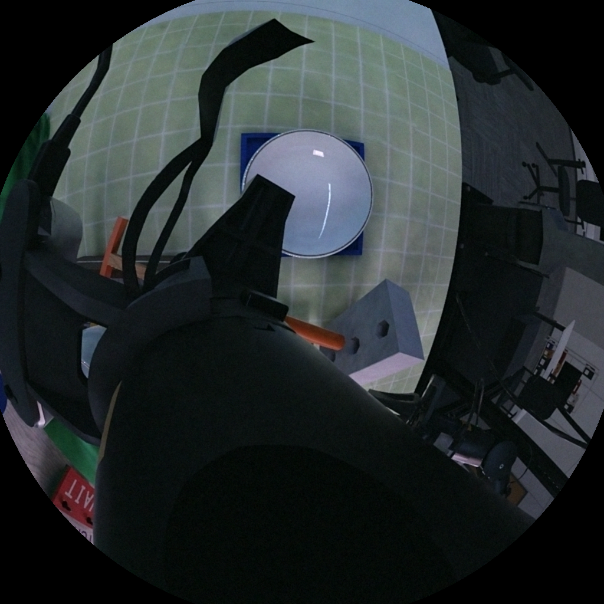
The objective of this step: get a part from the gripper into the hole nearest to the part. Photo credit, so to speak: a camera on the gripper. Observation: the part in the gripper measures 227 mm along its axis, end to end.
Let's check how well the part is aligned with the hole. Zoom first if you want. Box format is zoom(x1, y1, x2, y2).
zoom(270, 280, 370, 380)
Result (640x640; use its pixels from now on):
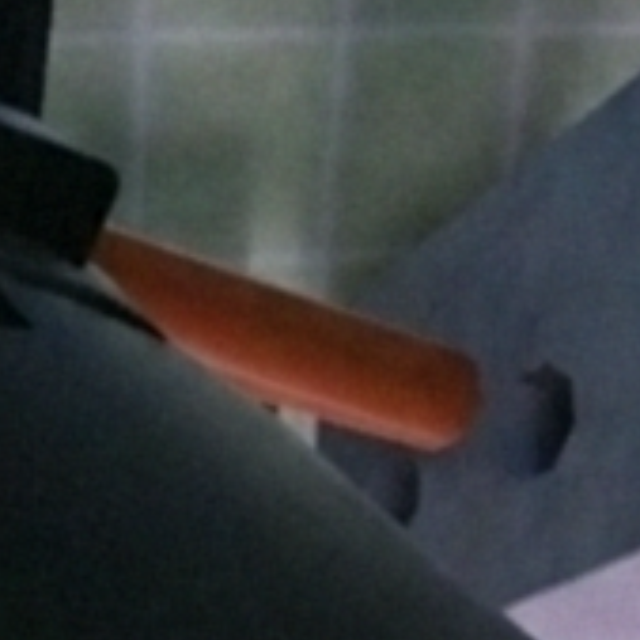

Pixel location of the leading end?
(445, 398)

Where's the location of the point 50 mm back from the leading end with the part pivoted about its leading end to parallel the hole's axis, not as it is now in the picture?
(172, 309)

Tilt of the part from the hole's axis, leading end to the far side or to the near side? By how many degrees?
far side, 9°

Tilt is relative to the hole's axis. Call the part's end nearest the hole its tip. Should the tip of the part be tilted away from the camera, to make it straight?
No

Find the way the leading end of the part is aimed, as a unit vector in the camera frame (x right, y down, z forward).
[0.81, 0.33, 0.48]

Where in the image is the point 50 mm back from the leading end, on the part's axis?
(193, 317)

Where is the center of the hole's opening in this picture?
(534, 423)

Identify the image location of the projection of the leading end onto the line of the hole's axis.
(488, 408)

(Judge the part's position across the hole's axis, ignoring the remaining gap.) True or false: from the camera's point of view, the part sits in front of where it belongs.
False
